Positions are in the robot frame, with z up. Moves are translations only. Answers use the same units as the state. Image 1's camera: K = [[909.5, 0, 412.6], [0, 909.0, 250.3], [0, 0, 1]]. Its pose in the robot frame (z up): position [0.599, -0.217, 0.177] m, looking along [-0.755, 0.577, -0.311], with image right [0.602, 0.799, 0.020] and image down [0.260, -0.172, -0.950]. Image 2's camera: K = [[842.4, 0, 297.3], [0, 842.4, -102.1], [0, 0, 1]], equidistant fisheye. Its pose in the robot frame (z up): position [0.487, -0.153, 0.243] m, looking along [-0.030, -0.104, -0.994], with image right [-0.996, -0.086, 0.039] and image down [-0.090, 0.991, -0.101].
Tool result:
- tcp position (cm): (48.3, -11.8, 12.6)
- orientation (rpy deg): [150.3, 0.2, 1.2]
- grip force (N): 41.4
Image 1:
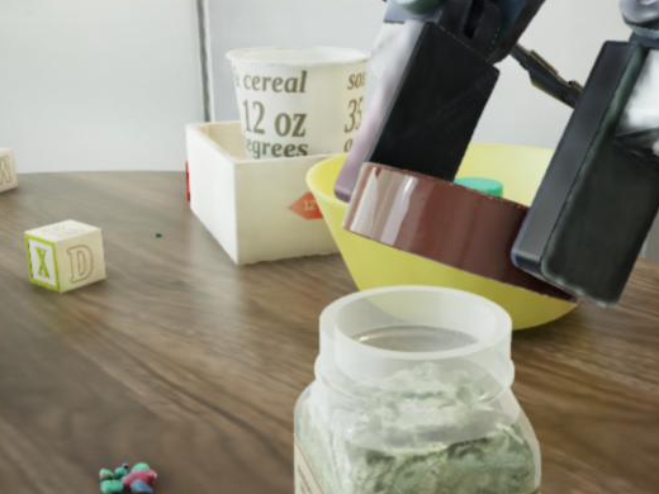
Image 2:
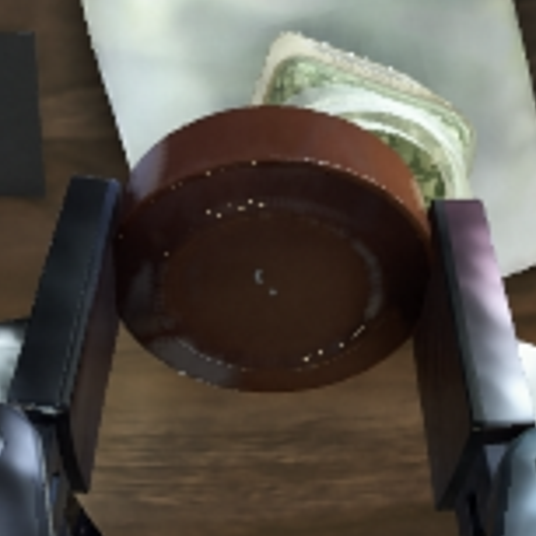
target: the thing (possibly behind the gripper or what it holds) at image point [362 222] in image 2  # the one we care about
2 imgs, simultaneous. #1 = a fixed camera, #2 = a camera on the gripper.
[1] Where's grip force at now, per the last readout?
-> 41.4 N

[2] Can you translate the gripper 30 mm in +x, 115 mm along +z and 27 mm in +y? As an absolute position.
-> (51.3, -9.1, 24.1)
